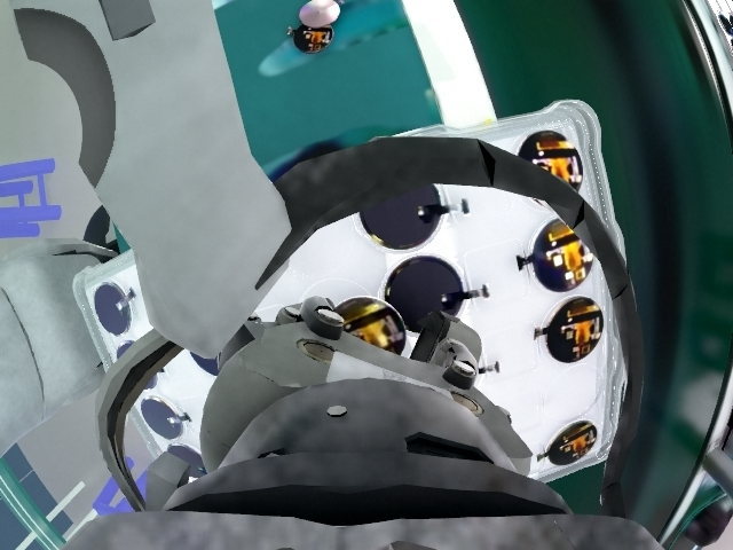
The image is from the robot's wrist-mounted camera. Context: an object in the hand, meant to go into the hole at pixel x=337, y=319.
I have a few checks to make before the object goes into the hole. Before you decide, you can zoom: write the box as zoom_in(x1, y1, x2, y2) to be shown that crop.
zoom_in(270, 230, 490, 450)
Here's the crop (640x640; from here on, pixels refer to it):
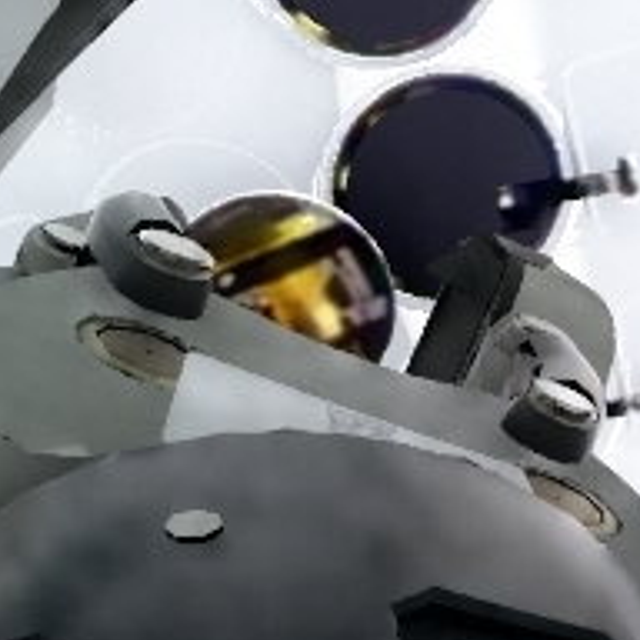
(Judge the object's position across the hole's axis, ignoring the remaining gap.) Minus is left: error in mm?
17.5 mm
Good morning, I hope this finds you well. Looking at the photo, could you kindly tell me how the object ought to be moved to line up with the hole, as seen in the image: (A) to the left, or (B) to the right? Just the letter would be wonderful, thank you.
A
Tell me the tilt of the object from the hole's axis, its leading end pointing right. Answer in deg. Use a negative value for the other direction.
1
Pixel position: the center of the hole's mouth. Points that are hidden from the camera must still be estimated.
(195,260)
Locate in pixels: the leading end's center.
(275,304)
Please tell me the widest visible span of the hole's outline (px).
244
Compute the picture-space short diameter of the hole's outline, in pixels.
223
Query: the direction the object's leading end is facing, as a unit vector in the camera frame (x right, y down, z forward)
[0.11, -0.23, 0.97]
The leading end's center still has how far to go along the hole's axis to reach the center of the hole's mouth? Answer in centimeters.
0.93 cm
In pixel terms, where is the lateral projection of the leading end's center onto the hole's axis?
(187,276)
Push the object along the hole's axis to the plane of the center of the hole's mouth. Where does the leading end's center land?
(279,286)
